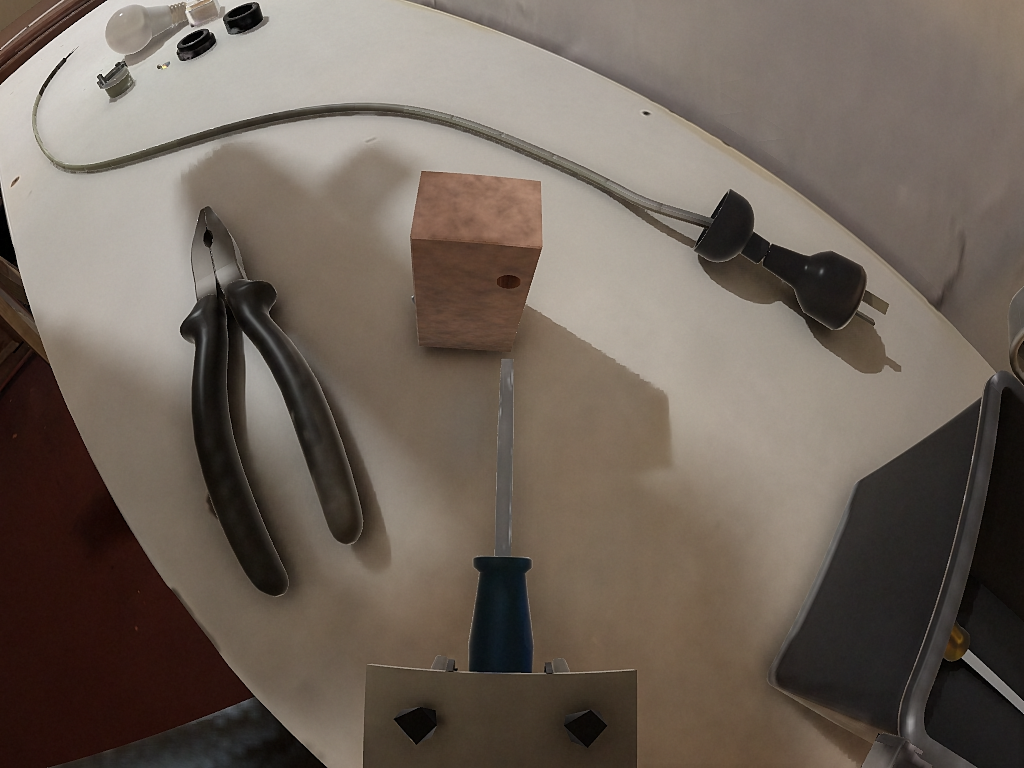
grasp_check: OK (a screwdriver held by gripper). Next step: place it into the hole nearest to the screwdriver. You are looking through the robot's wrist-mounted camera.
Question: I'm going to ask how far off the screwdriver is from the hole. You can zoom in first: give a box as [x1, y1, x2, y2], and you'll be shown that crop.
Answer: [360, 220, 610, 470]
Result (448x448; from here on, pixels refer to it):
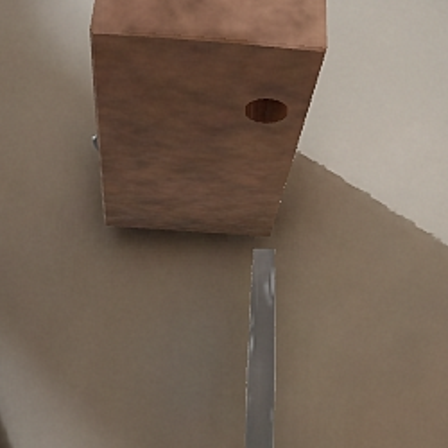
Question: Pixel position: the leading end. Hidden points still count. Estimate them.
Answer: [264, 249]
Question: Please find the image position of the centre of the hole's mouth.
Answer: [266, 111]
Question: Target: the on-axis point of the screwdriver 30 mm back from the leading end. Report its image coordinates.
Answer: [260, 403]
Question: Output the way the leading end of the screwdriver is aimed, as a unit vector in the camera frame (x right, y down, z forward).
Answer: [0.02, -0.93, 0.36]
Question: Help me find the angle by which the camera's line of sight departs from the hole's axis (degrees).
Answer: 56.2°
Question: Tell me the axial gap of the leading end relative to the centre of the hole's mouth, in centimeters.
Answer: 2.75 cm
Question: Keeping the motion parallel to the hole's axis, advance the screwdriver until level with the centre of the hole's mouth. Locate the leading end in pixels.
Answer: [266, 127]
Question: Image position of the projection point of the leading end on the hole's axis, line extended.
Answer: [263, 235]
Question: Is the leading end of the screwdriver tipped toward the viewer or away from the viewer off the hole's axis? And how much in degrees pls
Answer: toward, 1.2°
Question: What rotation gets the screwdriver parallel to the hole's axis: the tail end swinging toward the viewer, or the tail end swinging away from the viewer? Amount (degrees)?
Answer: toward, 1.2°
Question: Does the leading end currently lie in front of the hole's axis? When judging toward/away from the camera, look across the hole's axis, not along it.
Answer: no
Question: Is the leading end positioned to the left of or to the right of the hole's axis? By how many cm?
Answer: right, 0.02 cm
